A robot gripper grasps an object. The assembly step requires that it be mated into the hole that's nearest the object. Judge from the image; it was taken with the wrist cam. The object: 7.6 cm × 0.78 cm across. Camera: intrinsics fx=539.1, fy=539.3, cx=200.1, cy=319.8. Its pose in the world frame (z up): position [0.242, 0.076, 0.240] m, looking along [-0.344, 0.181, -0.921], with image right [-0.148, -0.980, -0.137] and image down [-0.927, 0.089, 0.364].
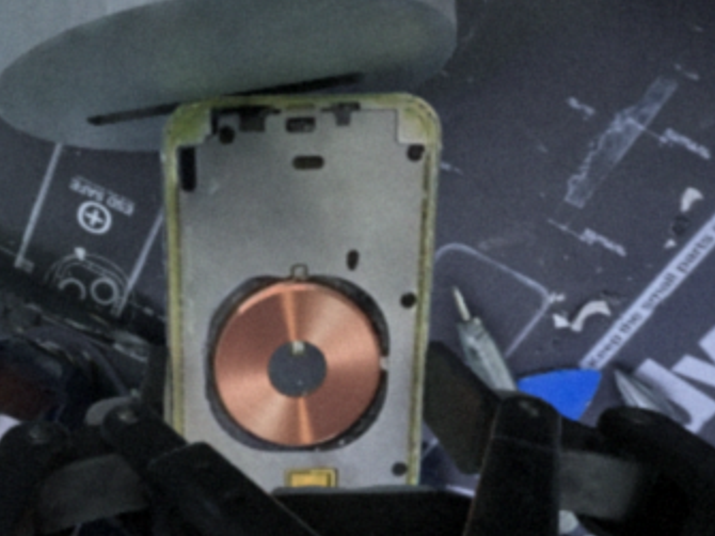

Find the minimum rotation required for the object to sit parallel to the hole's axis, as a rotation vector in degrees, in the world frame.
[2, 5, 6]

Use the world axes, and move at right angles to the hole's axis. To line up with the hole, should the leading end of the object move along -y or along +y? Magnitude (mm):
22.1 mm +y

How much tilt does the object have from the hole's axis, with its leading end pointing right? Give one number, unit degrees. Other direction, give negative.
6

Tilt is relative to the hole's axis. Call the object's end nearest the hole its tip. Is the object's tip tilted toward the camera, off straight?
Yes.

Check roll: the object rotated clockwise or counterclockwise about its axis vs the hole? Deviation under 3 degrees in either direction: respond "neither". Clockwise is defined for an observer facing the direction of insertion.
Clockwise

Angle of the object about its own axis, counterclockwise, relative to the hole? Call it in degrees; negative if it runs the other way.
-9

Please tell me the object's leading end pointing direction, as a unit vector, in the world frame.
[0.98, -0.11, -0.17]

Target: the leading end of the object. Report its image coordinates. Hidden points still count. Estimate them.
[301, 95]

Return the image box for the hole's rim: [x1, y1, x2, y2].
[81, 70, 367, 126]

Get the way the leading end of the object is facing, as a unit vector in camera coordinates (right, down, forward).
[-0.02, -0.98, -0.20]

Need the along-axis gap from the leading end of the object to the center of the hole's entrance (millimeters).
2.7

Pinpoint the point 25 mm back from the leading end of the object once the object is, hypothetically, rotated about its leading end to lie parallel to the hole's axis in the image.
[309, 190]

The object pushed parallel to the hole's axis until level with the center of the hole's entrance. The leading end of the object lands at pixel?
[300, 85]

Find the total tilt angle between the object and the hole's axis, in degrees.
8
